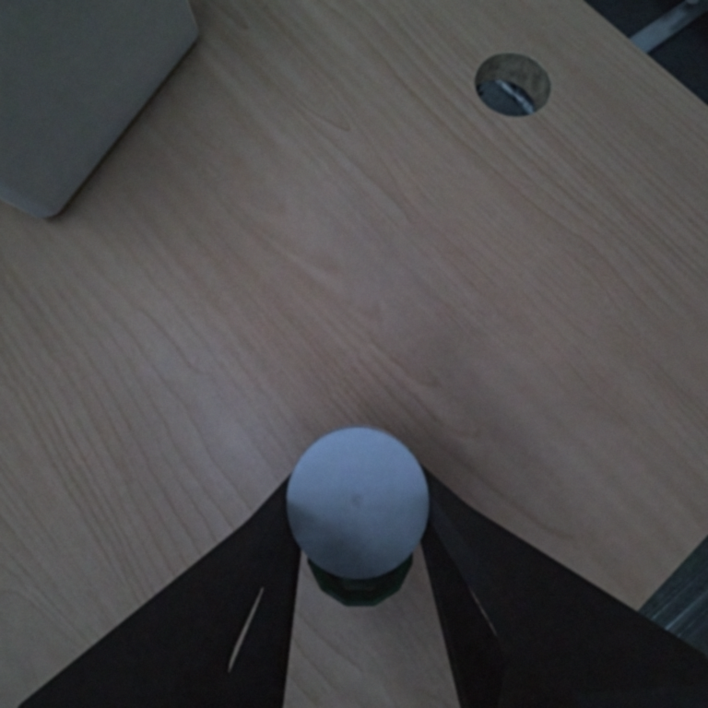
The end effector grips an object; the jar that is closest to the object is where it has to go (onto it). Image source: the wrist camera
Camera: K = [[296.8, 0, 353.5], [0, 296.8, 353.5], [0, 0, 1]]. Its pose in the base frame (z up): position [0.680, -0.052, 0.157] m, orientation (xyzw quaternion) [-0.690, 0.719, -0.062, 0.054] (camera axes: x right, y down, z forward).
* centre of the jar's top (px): [360, 547]
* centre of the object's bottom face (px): [357, 491]
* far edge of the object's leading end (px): [361, 563]
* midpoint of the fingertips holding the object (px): [357, 479]
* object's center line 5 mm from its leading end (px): [357, 496]
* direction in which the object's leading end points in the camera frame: [0.00, 0.16, 0.99]
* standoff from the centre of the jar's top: 7 mm
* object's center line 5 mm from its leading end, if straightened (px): [357, 496]
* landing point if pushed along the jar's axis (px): [357, 484]
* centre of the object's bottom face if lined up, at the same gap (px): [360, 559]
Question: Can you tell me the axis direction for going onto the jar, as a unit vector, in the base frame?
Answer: [0.00, 0.00, -1.00]
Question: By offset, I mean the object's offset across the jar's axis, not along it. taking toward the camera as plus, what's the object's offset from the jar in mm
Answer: +19 mm
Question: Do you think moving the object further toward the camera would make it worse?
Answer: Yes
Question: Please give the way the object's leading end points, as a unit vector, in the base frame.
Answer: [0.00, -0.01, -1.00]
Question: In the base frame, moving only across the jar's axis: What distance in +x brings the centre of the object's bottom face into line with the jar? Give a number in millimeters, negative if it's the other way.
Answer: -19
